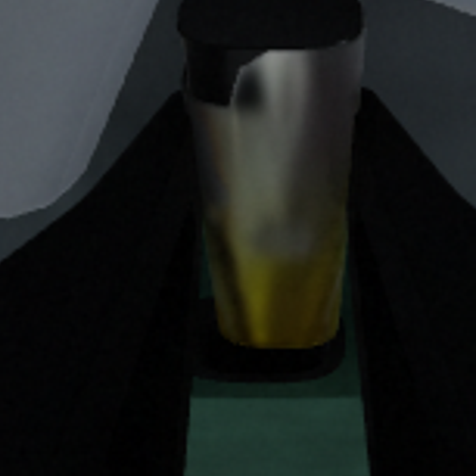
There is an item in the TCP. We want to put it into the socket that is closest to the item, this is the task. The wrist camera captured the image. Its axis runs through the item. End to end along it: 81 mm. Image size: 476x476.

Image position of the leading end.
[278, 325]
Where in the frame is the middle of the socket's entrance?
[258, 338]
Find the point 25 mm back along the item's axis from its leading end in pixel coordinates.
[276, 260]
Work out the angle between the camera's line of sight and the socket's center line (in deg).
24 deg
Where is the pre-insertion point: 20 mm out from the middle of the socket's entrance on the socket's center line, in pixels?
[252, 289]
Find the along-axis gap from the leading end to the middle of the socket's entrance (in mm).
2.5 mm
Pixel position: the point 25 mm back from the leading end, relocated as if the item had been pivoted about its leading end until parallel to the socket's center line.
[273, 259]
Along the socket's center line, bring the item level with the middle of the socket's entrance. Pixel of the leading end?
[279, 331]
